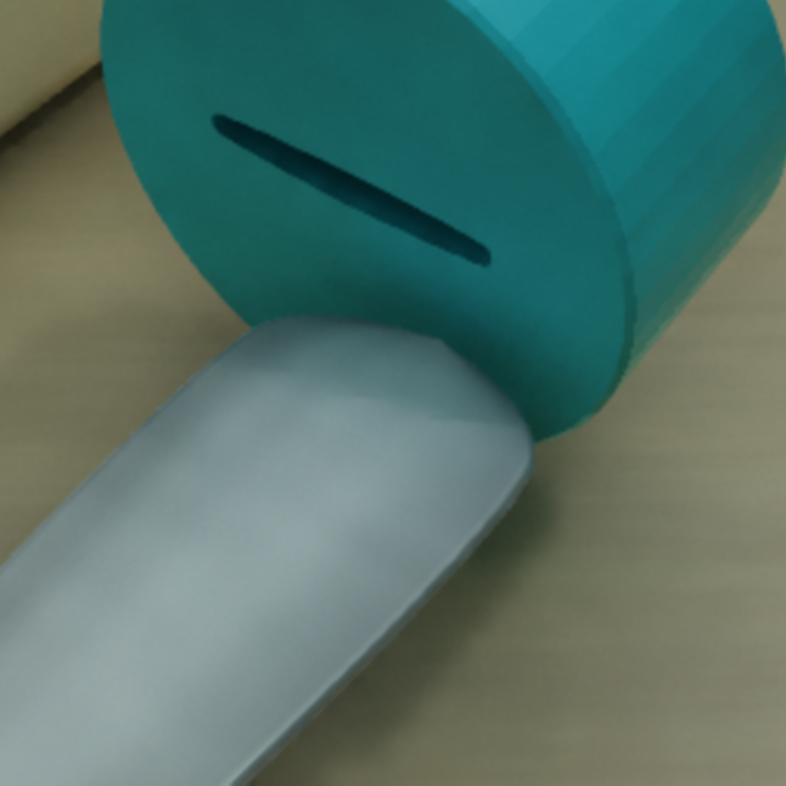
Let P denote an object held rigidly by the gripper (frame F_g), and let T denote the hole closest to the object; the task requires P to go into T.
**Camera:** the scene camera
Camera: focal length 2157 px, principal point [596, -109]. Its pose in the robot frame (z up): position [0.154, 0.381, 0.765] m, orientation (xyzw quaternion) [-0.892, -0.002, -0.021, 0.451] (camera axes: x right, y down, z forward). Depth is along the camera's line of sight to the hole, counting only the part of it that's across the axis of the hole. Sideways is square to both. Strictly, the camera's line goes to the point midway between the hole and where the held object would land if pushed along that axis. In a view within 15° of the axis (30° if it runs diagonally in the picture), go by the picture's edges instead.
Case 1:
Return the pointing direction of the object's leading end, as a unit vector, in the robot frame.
[0.53, 0.84, -0.07]
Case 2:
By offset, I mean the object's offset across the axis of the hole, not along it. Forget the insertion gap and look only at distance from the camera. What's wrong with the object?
Too far from the camera.
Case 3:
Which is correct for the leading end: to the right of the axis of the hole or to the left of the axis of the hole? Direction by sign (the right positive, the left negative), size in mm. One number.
+12
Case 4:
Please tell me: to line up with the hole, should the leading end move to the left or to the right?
Left
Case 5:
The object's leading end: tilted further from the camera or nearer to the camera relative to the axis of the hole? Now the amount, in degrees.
4° further
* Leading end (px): [441, 349]
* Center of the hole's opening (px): [347, 188]
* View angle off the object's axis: 53°
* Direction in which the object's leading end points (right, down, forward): [0.52, -0.43, 0.74]
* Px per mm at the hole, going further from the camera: 8.5
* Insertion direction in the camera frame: [0.53, -0.48, 0.69]
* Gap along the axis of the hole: 2 mm
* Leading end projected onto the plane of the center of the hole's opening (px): [458, 331]
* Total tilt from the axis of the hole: 4°
